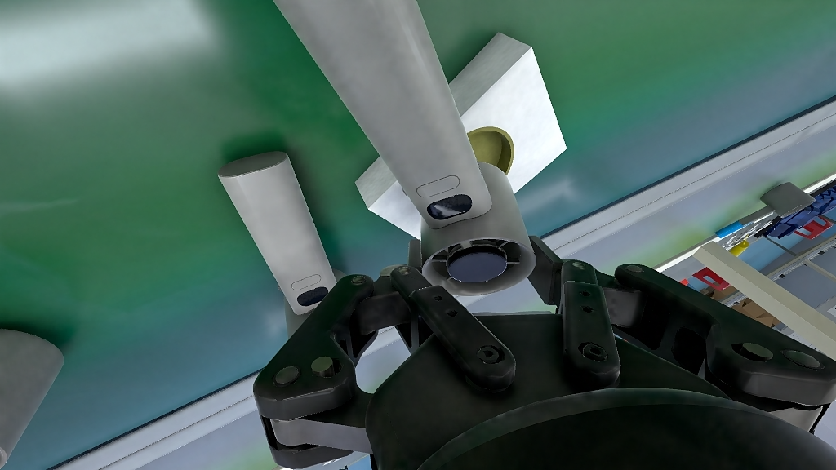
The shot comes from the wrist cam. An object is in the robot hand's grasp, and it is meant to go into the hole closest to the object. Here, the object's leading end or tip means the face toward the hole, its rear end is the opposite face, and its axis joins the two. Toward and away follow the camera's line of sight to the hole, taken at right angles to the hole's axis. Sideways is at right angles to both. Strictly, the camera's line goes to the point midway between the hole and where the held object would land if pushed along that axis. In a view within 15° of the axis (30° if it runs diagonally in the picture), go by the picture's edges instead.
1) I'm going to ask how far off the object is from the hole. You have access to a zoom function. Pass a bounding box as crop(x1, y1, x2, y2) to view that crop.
crop(330, 70, 560, 300)
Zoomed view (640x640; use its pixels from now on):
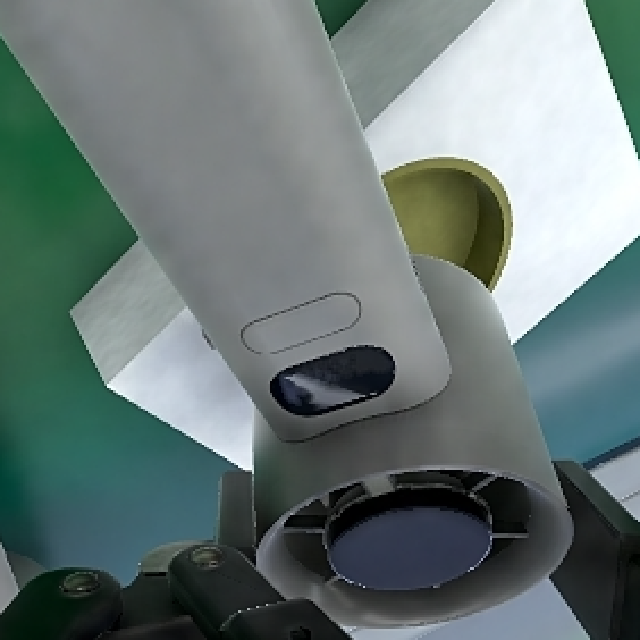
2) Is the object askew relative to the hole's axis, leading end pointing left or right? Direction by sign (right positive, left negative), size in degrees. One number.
21
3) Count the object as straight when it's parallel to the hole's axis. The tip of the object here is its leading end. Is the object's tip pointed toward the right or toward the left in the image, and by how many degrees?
Toward the right, 21°
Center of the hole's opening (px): (399, 284)
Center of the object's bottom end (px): (375, 349)
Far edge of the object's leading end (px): (427, 413)
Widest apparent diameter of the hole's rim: 255 px
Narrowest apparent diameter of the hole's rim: 163 px
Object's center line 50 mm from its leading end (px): (408, 541)
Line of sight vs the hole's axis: 49°
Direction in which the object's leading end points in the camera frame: [-0.03, -0.79, 0.61]
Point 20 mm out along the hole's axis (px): (446, 333)
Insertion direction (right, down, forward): [-0.41, -0.67, 0.62]
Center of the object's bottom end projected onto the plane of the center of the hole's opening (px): (343, 311)
